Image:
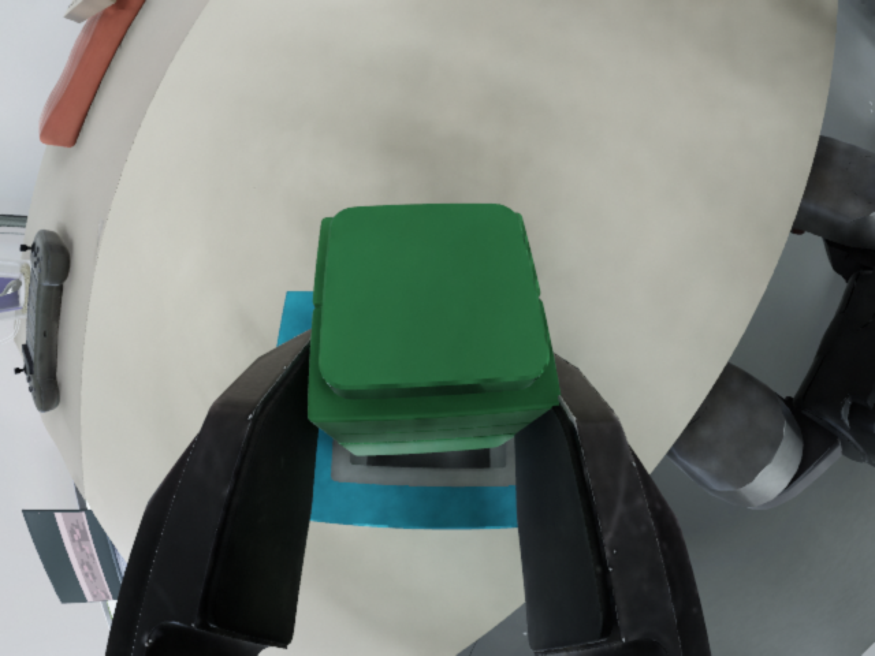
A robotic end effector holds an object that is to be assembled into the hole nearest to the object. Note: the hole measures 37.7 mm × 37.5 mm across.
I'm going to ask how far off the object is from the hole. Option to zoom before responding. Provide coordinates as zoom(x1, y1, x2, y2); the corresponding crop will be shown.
zoom(270, 210, 590, 530)
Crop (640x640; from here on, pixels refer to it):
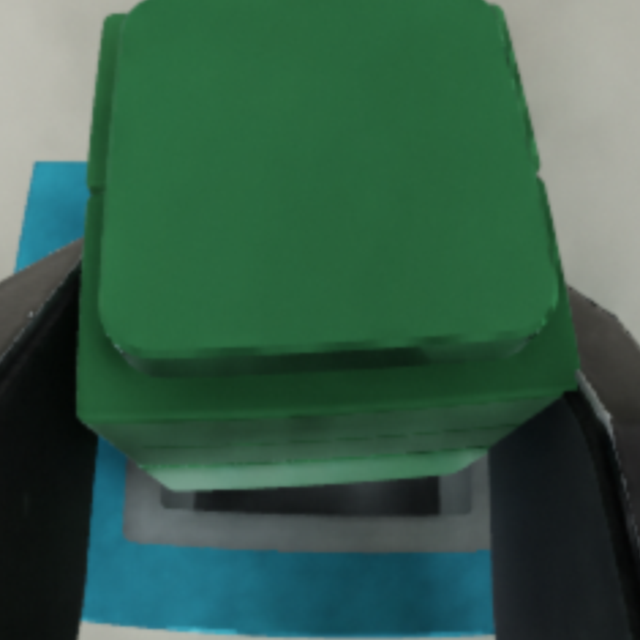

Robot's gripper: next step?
Swing the object's rear end 2 degrees left and 2 degrees down in the image, pivoting on its leading end. Turn it 5 degrees clockwise, as seen from its rear end. Then guide it straight in.
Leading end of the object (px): (305, 345)
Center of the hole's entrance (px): (319, 362)
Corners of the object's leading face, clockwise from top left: (166, 224), (426, 213), (459, 473), (167, 491)
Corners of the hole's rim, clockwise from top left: (181, 220), (463, 226), (473, 514), (159, 508)
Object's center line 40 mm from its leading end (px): (319, 166)
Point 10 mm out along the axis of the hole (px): (319, 342)
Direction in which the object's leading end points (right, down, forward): [-0.06, 0.42, 0.91]
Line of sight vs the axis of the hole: 13 degrees
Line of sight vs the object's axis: 17 degrees

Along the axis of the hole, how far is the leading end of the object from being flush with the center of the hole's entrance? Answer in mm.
Hard to tell when looking along the axis: about 3 to 14 mm. A side view would settle it.
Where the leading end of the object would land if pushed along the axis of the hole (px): (306, 361)
